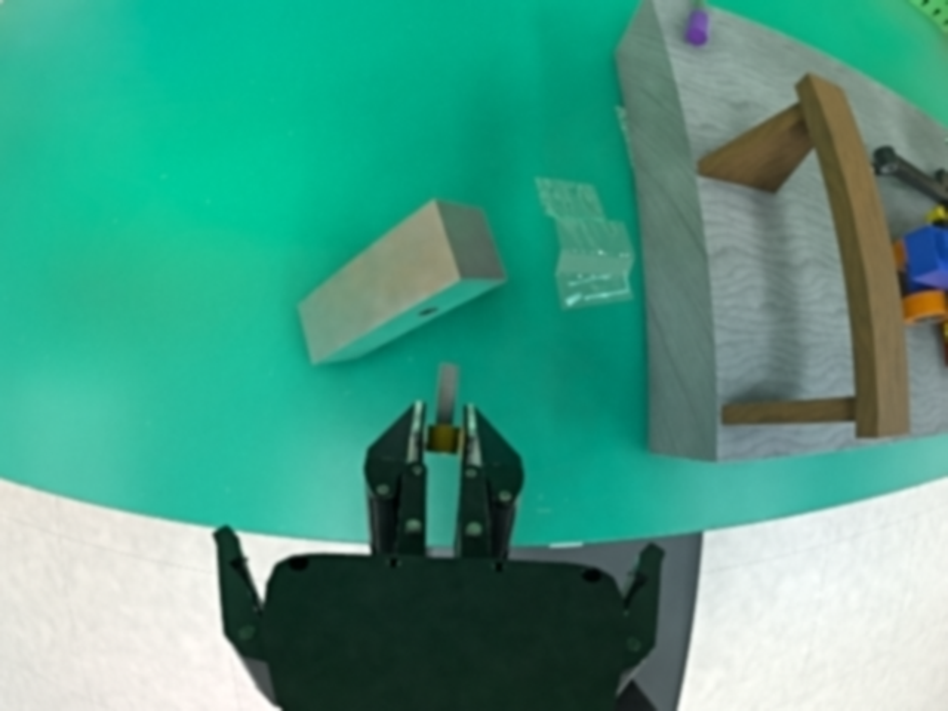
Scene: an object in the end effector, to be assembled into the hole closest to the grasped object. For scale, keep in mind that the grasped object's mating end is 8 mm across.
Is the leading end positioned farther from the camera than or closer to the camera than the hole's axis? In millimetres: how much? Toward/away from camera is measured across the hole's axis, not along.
Can't tell exactly from this view: probably between 15.0 mm closer and 2.0 mm closer. I'd look again from closer, or from another side.
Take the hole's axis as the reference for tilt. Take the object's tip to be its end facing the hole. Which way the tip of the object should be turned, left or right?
It should be turned to the left.
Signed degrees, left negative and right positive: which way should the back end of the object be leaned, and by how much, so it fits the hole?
+22°
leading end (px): [449, 365]
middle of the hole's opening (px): [427, 311]
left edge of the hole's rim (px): [416, 315]
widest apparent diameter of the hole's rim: 23 px
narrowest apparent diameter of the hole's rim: 5 px
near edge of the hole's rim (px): [426, 309]
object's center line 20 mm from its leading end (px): [445, 410]
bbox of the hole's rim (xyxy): [416, 307, 438, 316]
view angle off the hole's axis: 77°
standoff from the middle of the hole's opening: 26.8 mm
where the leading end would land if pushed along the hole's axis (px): [431, 308]
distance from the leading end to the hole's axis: 5.5 mm
